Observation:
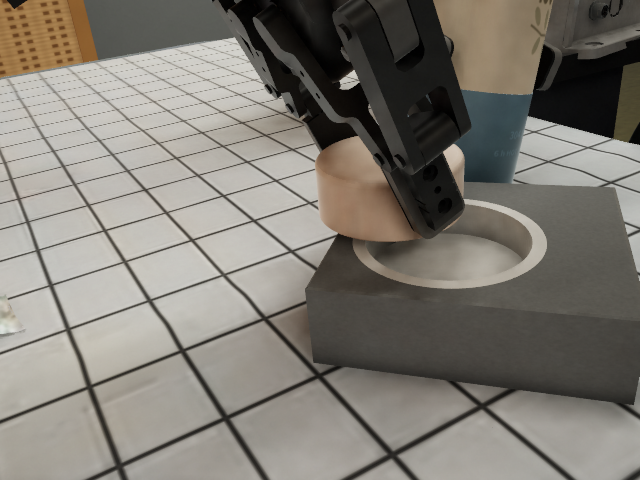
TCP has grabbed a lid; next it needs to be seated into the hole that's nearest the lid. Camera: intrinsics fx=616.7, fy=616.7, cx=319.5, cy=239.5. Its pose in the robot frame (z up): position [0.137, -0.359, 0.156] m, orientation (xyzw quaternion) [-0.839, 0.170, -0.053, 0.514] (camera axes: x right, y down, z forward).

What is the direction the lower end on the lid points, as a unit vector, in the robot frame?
[-0.01, 0.00, -1.00]
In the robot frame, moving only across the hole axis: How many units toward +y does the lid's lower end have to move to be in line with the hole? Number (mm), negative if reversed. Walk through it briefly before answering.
Move to the right ≈ 23.8 mm, along [0.89, -0.46, 0.00]
Move further from the camera ≈ -24.1 mm, along [0.46, 0.89, 0.00]
y: 23.8 × -0.46 + -24.1 × 0.89 = -32.4 mm
Answer: -32.4
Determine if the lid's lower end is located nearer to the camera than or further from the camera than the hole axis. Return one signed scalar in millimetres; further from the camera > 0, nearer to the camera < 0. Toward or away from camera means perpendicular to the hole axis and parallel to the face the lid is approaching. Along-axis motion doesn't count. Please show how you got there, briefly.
Lower end at [389, 208], hole at [446, 237]
Gap along the axis ≈ 2.1 mm
Pushed straight in, it lands at [390, 213]
Its miss has a component of 25.3 px further from the camera
Scale that way ≈ 1.05 px/mm
Offset = 25.3 / 1.05 = 24.1 mm
Answer: +24.1
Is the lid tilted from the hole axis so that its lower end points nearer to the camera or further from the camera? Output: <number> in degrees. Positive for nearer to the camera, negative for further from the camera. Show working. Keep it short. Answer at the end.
Lower end at [389, 208]
10 mm back along its center line: [389, 188]
If it were straight, that would be at [389, 188]
The difference has a component of 0.0 px further from the camera
At about 0.91 px/mm, that's 0.0 / 0.91 = 0.0 mm
Its rear end leans asin(0.0 / 10) = 0° that way
Answer: 0
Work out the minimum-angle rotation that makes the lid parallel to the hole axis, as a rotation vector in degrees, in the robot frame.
[0, -1, 0]
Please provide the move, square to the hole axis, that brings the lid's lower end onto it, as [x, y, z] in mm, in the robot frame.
[10.1, -32.3, 0.0]
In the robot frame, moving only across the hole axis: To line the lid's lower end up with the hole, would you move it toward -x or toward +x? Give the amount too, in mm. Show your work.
Move to the right ≈ 23.8 mm, along [0.89, -0.46, 0.00]
Move further from the camera ≈ -24.1 mm, along [0.46, 0.89, 0.00]
x: 23.8 × 0.89 + -24.1 × 0.46 = 10.1 mm
Answer: +x, 10.1 mm
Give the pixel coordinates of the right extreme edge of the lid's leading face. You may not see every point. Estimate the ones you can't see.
[462, 207]
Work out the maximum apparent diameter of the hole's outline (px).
167 px
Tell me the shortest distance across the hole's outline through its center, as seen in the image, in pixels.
77 px
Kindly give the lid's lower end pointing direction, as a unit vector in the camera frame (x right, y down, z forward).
[0.08, 0.88, 0.46]
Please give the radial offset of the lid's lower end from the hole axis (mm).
33.9 mm
